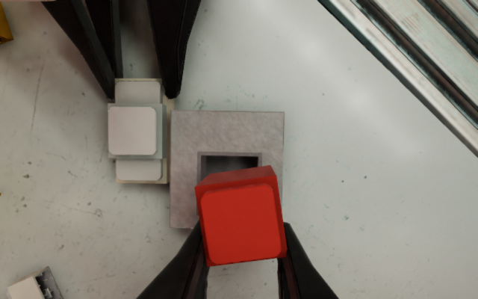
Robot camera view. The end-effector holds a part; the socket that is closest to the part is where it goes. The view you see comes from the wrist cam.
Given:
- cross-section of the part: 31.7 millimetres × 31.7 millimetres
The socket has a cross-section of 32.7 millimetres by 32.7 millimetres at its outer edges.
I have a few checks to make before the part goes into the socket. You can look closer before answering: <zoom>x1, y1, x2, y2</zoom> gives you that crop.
<zoom>160, 120, 330, 290</zoom>
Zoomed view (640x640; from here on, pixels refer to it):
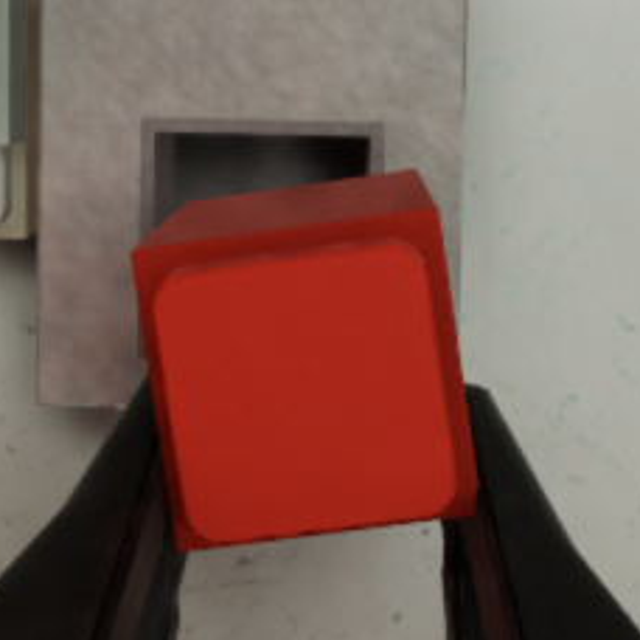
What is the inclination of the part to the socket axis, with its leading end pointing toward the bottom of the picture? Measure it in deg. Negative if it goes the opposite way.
0
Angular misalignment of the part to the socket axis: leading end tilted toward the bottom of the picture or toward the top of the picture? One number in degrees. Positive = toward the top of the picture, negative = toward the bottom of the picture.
0
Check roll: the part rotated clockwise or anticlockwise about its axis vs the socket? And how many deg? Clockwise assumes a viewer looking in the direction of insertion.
10 degrees anticlockwise
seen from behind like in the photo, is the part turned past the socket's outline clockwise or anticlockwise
anticlockwise
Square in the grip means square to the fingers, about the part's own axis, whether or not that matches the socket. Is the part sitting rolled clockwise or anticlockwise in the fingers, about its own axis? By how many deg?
10 degrees anticlockwise
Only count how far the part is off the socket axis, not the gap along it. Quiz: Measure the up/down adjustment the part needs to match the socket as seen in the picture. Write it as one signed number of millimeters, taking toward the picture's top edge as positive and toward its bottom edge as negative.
+4.8 mm
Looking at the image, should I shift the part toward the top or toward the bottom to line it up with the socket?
Shift it toward the top of the image.
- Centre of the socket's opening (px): [260, 241]
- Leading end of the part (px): [318, 300]
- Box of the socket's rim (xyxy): [151, 131, 370, 352]
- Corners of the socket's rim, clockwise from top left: [154, 131], [370, 136], [365, 352], [151, 345]
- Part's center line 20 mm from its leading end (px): [312, 338]
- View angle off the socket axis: 10 degrees
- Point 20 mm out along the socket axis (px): [249, 266]
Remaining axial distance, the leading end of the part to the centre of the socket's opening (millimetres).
Unclear from nearly end-on: roughly 16 to 34 mm. A side view would help.
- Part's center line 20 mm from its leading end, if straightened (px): [314, 337]
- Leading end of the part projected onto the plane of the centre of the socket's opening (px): [320, 273]
